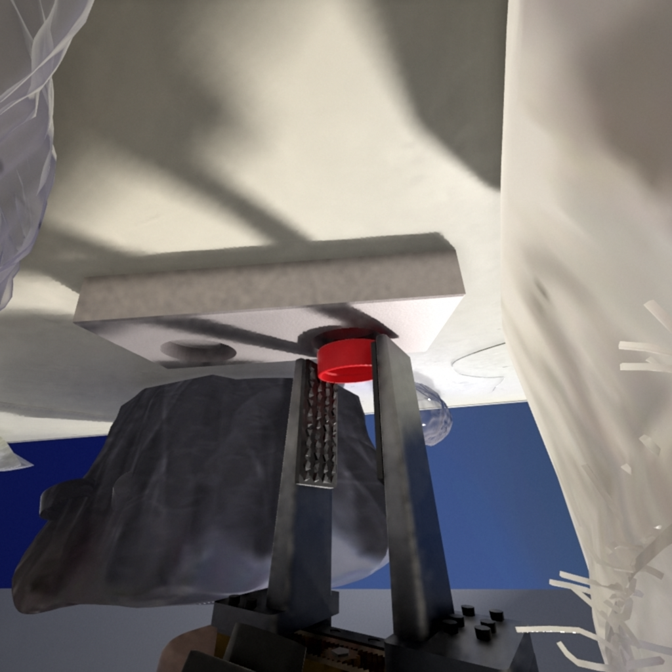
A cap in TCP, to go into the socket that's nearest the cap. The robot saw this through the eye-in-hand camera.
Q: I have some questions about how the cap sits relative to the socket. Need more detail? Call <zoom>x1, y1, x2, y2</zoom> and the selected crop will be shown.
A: <zoom>280, 240, 430, 390</zoom>
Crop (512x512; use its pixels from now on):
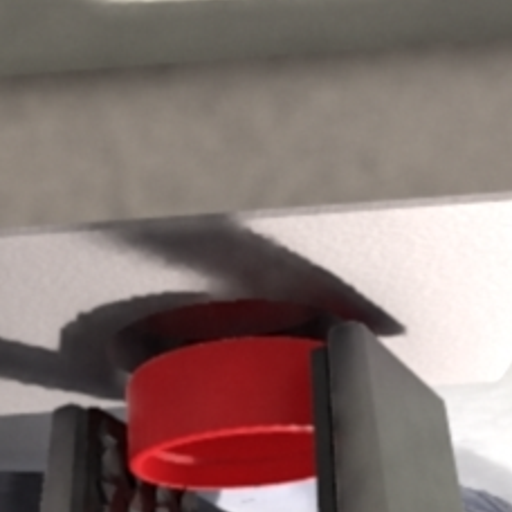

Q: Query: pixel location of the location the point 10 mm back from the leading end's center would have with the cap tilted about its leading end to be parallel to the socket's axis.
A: (249, 450)

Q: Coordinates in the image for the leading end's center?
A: (243, 375)

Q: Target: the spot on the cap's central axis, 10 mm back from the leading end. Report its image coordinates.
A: (249, 450)

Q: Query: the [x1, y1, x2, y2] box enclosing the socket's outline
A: [106, 299, 351, 385]

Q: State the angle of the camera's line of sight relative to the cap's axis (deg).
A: 71 deg

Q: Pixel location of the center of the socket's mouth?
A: (228, 346)

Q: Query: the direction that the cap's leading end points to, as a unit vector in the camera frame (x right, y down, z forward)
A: [-0.06, -0.93, 0.36]

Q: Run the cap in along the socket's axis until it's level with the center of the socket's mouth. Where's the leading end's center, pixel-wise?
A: (241, 354)

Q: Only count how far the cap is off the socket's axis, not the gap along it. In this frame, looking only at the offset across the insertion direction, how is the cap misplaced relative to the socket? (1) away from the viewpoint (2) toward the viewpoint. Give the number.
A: 1

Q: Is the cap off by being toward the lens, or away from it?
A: Away from the lens, 3.4 mm.

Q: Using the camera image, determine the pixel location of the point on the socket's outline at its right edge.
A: (351, 337)

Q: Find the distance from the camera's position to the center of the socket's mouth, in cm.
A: 13.8 cm

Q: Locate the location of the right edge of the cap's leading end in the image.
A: (361, 366)

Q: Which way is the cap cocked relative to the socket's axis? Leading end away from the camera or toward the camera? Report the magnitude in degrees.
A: 0 deg

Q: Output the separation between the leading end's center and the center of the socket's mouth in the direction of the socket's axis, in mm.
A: 2.9 mm
